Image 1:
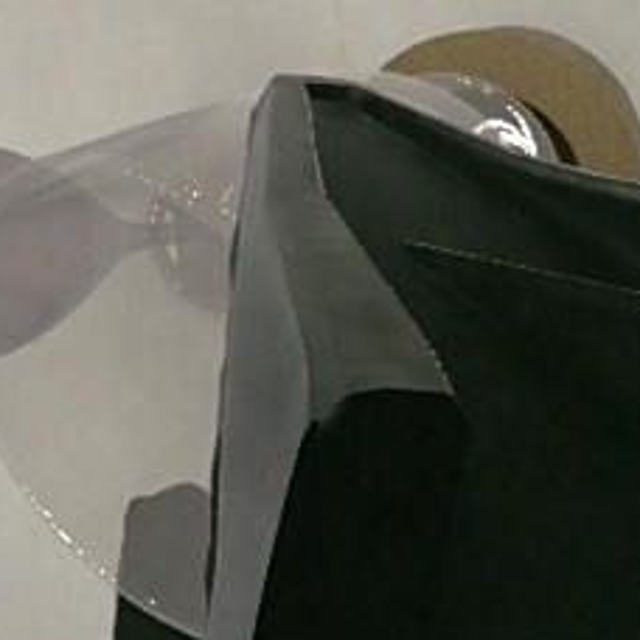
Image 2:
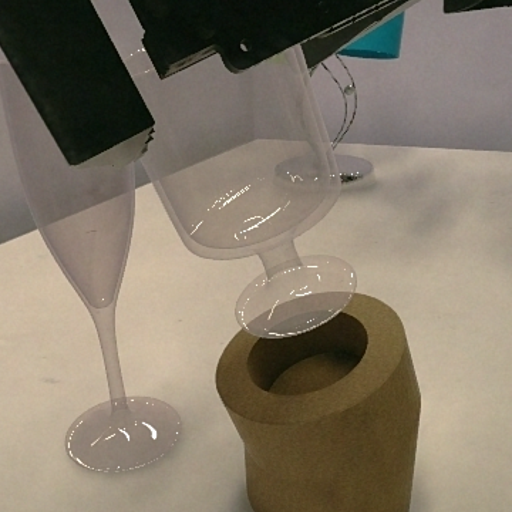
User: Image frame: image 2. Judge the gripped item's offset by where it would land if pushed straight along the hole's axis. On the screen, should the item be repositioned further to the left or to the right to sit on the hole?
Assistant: It should be repositioned further to the left.
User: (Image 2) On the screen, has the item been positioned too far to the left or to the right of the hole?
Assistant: It has been positioned too far to the right.
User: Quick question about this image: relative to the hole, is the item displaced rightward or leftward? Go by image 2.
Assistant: It's displaced rightward.
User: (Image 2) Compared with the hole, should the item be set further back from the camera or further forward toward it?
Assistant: Further forward
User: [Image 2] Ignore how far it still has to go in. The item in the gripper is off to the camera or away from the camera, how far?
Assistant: Away from the camera, 6.6 mm.
